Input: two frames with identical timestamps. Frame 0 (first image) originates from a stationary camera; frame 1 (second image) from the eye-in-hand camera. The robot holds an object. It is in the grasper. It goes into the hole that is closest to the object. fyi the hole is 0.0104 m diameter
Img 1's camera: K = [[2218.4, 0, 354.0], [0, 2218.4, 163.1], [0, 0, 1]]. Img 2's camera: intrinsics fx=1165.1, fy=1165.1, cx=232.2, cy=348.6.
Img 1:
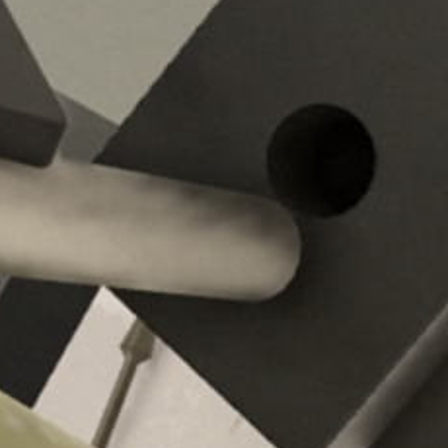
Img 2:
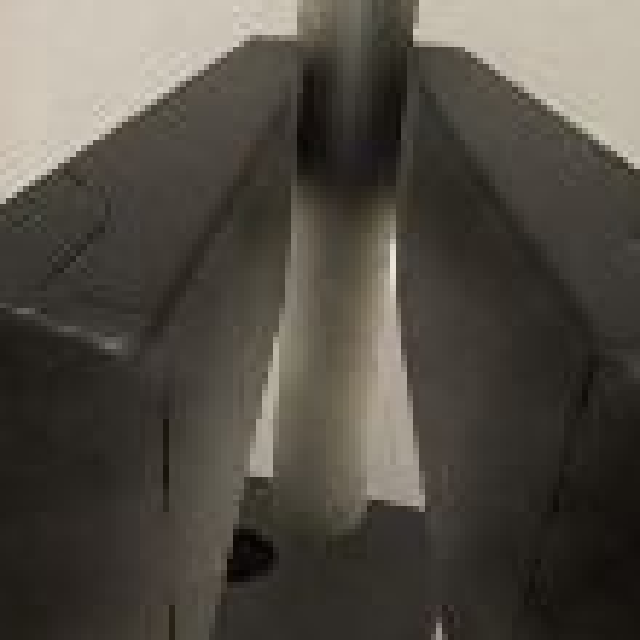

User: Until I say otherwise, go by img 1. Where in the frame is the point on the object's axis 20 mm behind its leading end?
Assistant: (142, 232)
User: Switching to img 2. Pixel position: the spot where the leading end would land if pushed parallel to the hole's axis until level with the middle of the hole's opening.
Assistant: (313, 559)
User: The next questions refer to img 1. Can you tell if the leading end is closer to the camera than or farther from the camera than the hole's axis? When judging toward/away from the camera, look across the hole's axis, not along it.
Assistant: Farther
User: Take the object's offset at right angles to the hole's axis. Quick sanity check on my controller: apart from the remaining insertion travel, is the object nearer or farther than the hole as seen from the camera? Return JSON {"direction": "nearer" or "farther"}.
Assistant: {"direction": "farther"}
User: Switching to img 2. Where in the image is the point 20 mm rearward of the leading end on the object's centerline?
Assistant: (329, 348)
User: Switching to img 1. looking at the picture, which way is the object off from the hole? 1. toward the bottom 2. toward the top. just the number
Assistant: 1
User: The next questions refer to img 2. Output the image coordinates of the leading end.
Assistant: (316, 515)
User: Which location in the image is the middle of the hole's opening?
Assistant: (227, 553)
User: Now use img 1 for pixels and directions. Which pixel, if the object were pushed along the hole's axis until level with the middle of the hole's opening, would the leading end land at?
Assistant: (279, 249)
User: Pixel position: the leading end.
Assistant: (259, 249)
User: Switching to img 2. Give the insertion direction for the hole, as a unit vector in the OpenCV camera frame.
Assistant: [-0.04, 0.92, 0.39]
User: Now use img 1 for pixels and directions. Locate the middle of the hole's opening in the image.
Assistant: (320, 161)
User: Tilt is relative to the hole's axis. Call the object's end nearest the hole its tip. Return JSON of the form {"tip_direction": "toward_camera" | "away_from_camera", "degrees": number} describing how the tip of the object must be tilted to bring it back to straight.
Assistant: {"tip_direction": "away_from_camera", "degrees": 9}
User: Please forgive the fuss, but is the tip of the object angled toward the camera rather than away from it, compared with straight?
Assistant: Yes
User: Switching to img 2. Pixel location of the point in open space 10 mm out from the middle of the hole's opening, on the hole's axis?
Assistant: (230, 468)
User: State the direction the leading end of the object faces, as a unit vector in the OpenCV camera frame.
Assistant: [-0.02, 0.85, 0.53]
